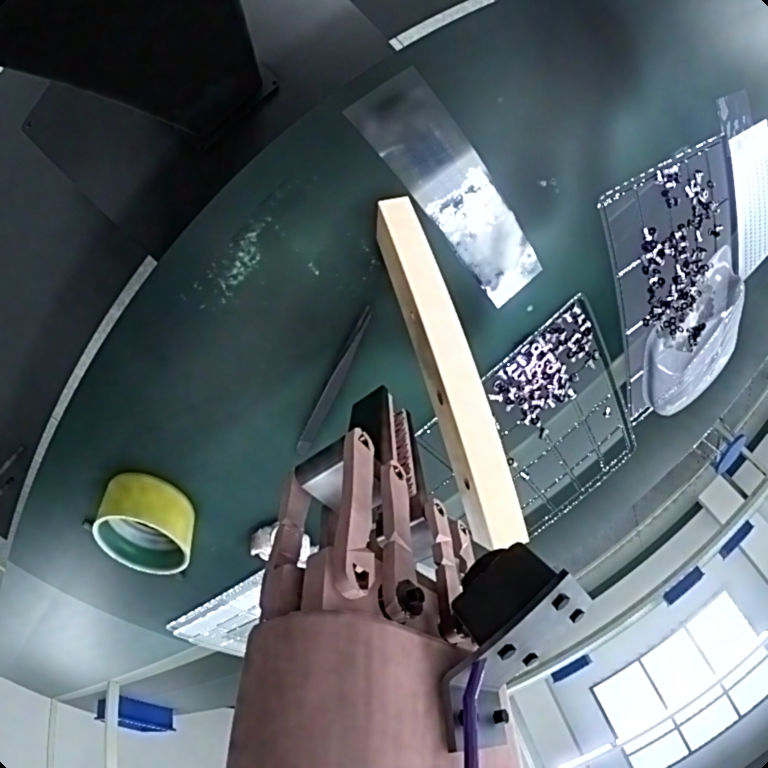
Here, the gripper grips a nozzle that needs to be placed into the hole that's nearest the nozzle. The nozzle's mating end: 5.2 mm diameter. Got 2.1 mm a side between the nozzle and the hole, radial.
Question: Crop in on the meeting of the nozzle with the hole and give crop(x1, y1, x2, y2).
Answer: crop(360, 360, 460, 460)
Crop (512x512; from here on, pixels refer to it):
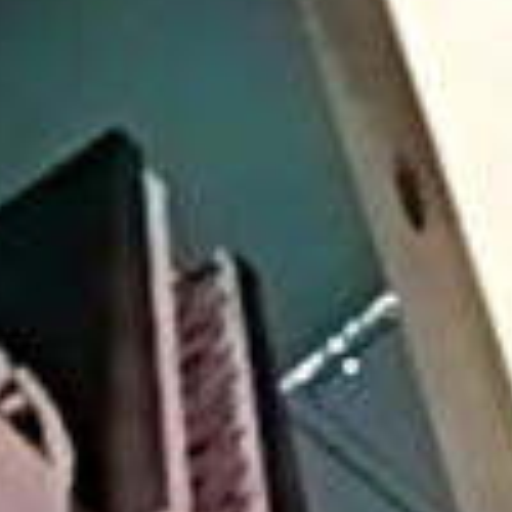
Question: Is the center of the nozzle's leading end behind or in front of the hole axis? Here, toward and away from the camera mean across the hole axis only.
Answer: behind
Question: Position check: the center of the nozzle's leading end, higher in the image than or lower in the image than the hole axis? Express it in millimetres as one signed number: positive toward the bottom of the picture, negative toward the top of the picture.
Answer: 0.4
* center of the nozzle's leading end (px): [169, 262]
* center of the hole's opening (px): [408, 189]
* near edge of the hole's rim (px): [419, 185]
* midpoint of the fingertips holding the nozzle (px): [112, 276]
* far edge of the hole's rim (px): [397, 192]
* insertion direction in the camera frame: [0.96, -0.26, 0.11]
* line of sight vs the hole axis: 76°
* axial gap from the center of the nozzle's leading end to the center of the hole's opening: 23.7 mm
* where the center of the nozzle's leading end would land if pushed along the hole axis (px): [393, 197]
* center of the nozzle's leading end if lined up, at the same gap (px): [175, 256]
